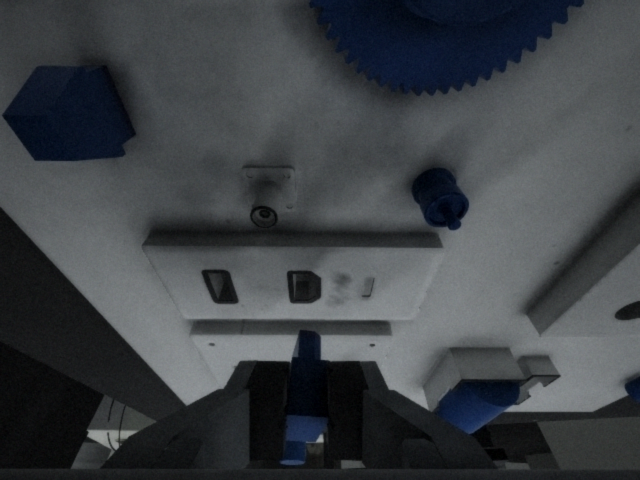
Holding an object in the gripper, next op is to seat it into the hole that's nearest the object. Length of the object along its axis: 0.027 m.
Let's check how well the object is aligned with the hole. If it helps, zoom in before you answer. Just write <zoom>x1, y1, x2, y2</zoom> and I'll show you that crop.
<zoom>150, 190, 440, 480</zoom>
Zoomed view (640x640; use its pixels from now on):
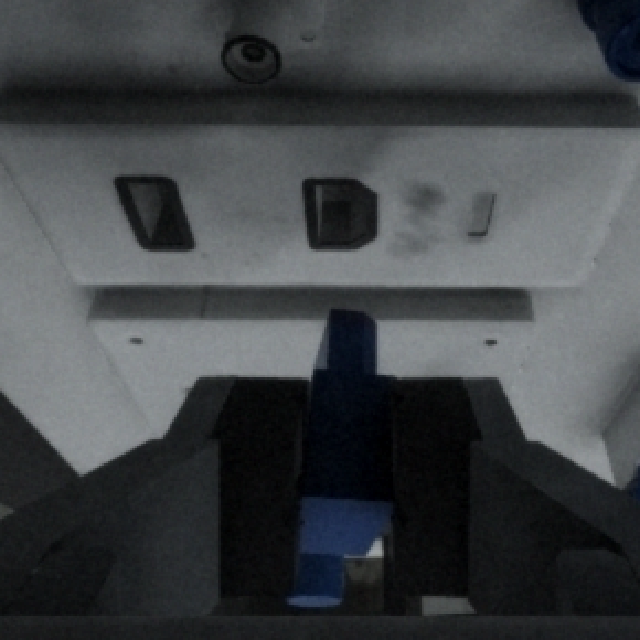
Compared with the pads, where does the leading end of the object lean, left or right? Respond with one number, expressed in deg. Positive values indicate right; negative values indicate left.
0.0
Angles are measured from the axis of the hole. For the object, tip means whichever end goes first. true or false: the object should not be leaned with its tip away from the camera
true
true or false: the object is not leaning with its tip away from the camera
false
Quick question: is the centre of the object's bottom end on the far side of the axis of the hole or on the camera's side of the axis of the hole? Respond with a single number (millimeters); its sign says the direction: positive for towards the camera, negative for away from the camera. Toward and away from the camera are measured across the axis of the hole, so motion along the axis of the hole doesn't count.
0.5
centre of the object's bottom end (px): [345, 340]
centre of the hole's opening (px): [341, 216]
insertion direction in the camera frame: [0.00, -0.67, 0.74]
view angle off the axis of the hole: 52.1°
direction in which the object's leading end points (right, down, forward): [0.00, -0.63, 0.78]
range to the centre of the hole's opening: 12.2 cm
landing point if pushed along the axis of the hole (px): [350, 215]
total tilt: 3.3°
